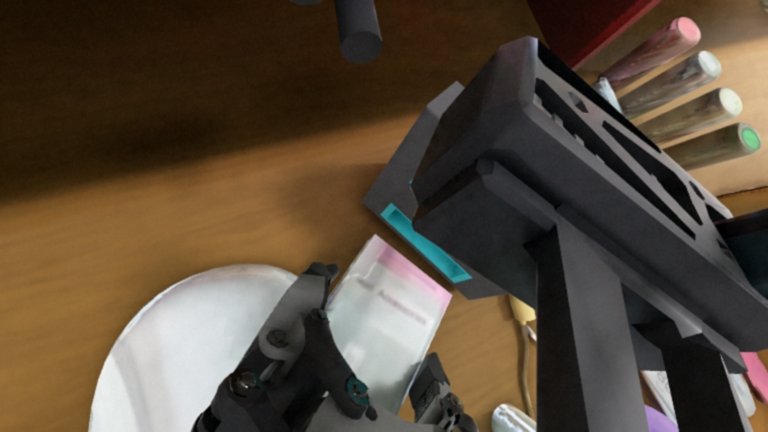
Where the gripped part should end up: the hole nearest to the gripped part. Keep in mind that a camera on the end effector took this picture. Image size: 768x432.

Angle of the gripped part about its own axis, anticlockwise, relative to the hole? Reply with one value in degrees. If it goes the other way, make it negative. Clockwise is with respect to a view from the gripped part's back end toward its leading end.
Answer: -1
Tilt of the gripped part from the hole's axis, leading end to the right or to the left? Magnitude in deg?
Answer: 4° left
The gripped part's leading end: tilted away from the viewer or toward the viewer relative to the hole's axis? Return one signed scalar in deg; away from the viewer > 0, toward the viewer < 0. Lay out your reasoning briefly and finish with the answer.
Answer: If it were straight, the gripped part would be seen about 63° from end-on
It's seen about 69° from end-on
Its back end leans 69 - 63 = 6° away from the viewer, so its leading end points toward the viewer
Answer: -6
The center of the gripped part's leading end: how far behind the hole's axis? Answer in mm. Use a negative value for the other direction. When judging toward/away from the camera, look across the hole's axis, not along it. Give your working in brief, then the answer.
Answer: Leading end at (408, 267), hole at (424, 244)
Gap along the axis ≈ 22.7 mm
Pushed straight in, it lands at (423, 245)
Its miss has a component of 1.3 px away from the viewer
Scale that way ≈ 0.69 px/mm
Offset = 1.3 / 0.69 = 1.9 mm
Answer: +1.9
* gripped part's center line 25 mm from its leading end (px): (391, 295)
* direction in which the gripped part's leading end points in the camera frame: [0.53, -0.71, 0.46]
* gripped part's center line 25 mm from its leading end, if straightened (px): (389, 293)
